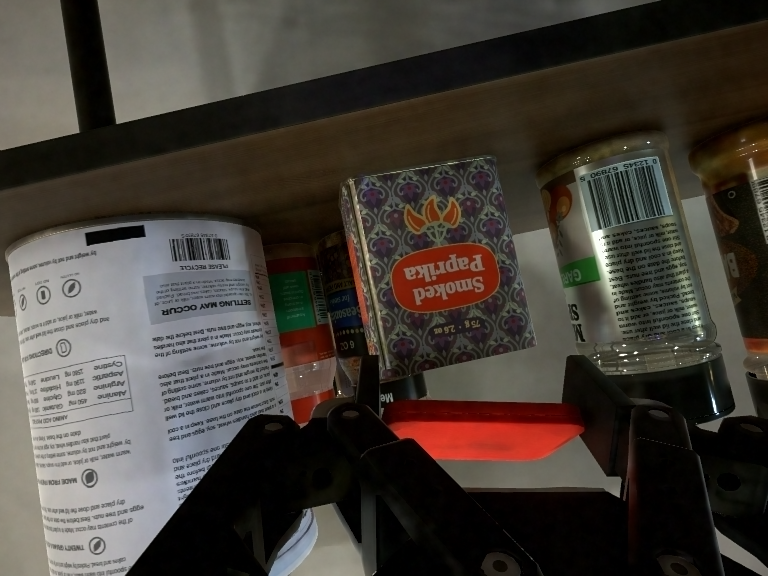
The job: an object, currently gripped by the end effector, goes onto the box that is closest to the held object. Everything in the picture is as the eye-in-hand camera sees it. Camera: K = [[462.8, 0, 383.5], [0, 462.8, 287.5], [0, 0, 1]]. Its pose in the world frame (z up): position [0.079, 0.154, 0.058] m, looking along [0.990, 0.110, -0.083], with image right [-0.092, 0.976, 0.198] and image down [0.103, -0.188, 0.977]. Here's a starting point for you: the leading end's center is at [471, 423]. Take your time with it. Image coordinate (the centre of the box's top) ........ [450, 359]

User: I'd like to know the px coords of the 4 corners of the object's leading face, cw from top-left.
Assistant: [386, 397], [588, 403], [536, 443], [375, 439]

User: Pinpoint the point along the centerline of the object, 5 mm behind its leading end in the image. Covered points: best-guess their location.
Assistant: [473, 438]

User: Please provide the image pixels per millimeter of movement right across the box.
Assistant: 2.4

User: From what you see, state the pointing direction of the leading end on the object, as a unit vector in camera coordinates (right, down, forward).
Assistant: [0.00, -0.83, 0.56]

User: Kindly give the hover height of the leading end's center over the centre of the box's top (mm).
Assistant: 19.7 mm

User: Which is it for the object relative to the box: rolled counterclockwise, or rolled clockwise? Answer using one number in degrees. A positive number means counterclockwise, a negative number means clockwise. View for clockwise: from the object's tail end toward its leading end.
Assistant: -3

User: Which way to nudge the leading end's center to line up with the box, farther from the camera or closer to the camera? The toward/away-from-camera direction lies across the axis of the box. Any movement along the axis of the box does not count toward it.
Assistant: Farther

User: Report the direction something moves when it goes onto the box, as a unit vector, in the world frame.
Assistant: [0.00, 0.00, -1.00]

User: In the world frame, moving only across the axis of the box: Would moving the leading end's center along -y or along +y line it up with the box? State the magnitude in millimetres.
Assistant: +y, 4.5 mm

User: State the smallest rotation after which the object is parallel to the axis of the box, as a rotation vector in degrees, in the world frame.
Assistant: [-13, 28, 0]

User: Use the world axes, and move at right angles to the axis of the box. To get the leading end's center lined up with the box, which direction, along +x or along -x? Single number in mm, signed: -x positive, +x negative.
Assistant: -32.1

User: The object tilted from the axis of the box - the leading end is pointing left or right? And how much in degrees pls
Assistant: Right, 6°

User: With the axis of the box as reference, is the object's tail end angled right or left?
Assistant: Left

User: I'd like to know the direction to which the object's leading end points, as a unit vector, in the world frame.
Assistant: [0.47, 0.22, -0.86]

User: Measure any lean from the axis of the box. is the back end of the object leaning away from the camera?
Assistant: no

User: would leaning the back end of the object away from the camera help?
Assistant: yes

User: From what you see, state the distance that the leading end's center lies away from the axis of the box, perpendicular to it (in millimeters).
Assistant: 32.4 mm

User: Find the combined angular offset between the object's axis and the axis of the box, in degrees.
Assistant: 31°
